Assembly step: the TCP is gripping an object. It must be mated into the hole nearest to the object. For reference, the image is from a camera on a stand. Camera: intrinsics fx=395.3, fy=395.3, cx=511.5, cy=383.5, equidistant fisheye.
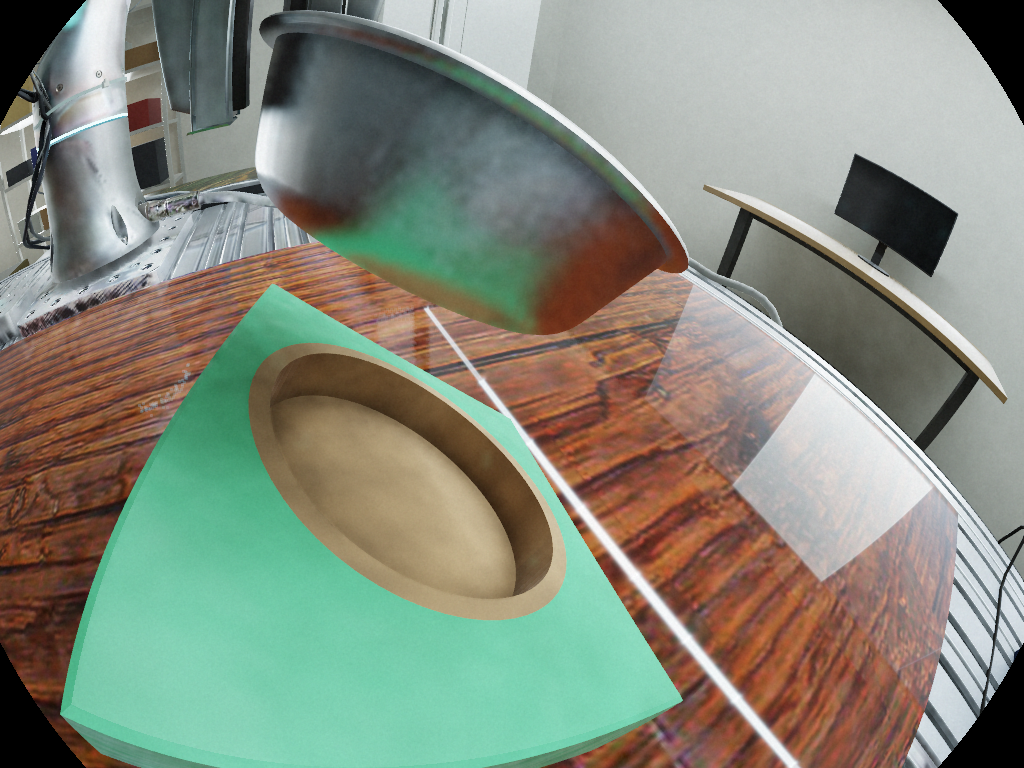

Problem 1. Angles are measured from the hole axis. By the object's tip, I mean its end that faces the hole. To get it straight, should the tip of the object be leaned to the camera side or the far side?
Lean it 8° to the camera side.
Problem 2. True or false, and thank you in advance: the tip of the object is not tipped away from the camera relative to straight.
False
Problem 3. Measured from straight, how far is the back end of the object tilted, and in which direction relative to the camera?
8°, toward the camera
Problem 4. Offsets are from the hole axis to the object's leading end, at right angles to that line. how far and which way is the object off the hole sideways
25.0 mm left
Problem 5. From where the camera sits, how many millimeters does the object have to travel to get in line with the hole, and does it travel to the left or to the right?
25.0 mm, to the right
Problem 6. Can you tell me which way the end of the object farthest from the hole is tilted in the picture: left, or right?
Left
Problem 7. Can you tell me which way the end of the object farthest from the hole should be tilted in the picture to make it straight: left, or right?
Right
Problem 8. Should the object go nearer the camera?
No
